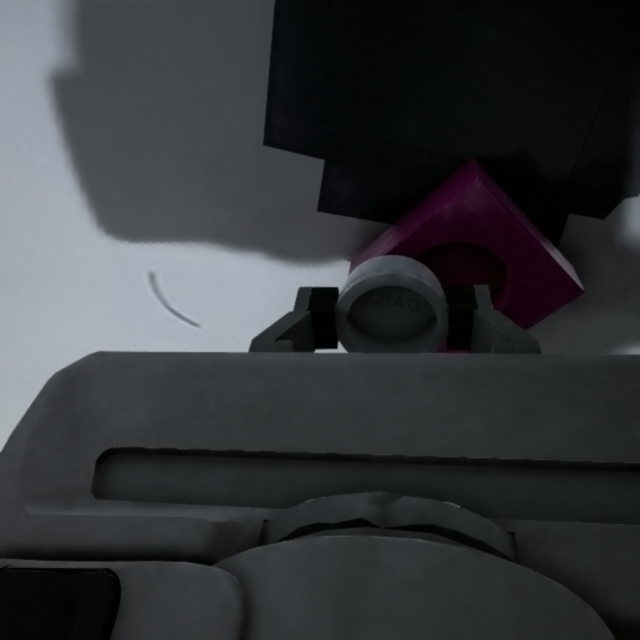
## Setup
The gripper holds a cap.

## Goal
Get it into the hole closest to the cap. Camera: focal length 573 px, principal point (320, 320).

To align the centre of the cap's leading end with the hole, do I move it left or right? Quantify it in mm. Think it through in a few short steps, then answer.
Leading end at (391, 298), hole at (454, 290)
Gap along the axis ≈ 14.9 mm
Pushed straight in, it lands at (392, 279)
Its miss has a component of 61.5 px left
Scale that way ≈ 2.54 px/mm
Offset = 61.5 / 2.54 = 24.2 mm
Final answer: right, 24.2 mm
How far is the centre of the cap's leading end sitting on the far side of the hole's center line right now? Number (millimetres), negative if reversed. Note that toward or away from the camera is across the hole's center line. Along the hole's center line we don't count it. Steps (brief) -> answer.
Leading end at (391, 298), hole at (454, 290)
Gap along the axis ≈ 14.9 mm
Pushed straight in, it lands at (392, 279)
Its miss has a component of 13.8 px toward the camera
Scale that way ≈ 2.18 px/mm
Offset = 13.8 / 2.18 = 6.3 mm
Final answer: -6.3
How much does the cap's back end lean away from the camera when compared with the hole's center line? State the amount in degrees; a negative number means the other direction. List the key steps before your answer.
Leading end at (391, 298)
10 mm back along its center line: (391, 311)
If it were straight, that would be at (390, 312)
The difference has a component of 0.3 px toward the camera
At about 2.32 px/mm, that's 0.3 / 2.32 = 0.1 mm
Its back end leans asin(0.1 / 10) = 1° that way, so its leading end points away from the camera
Final answer: -1
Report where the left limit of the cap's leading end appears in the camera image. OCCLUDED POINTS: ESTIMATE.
(342, 300)
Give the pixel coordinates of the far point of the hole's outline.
(454, 334)
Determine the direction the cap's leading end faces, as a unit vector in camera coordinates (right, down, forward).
[0.12, -0.53, 0.84]
